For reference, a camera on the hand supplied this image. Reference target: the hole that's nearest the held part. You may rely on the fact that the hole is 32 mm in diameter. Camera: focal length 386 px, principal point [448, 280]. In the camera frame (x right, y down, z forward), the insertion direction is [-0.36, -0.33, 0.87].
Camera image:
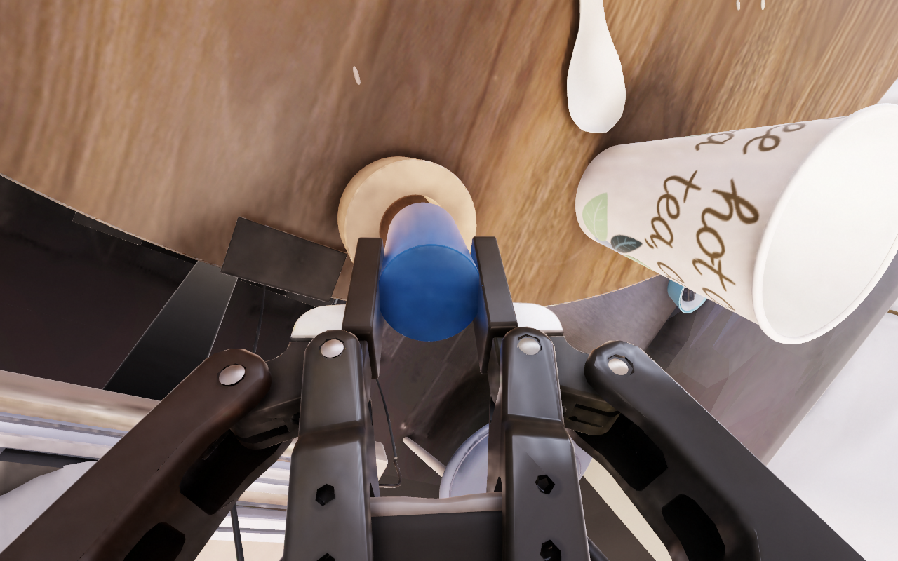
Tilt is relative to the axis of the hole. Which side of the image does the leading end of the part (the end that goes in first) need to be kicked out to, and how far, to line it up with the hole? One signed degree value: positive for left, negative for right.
16°
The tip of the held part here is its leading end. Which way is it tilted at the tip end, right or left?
right
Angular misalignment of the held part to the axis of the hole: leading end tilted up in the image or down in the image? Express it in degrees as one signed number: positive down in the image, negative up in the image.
-2
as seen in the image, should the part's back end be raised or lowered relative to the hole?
it should be raised.
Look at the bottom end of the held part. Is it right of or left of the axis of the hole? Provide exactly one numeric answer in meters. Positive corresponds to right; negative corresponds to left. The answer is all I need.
0.0000
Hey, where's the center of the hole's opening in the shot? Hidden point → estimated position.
[414, 231]
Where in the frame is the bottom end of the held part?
[423, 237]
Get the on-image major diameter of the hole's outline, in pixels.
72 px
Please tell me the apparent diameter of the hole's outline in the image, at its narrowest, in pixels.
68 px
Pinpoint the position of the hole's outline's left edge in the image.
[379, 234]
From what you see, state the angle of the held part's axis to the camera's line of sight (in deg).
16°
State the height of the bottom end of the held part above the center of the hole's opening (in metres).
0.0124 m
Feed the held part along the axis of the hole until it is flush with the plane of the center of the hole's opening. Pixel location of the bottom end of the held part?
[415, 231]
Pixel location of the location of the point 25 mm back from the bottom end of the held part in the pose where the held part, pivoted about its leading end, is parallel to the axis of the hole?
[444, 253]
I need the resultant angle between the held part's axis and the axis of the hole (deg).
16°
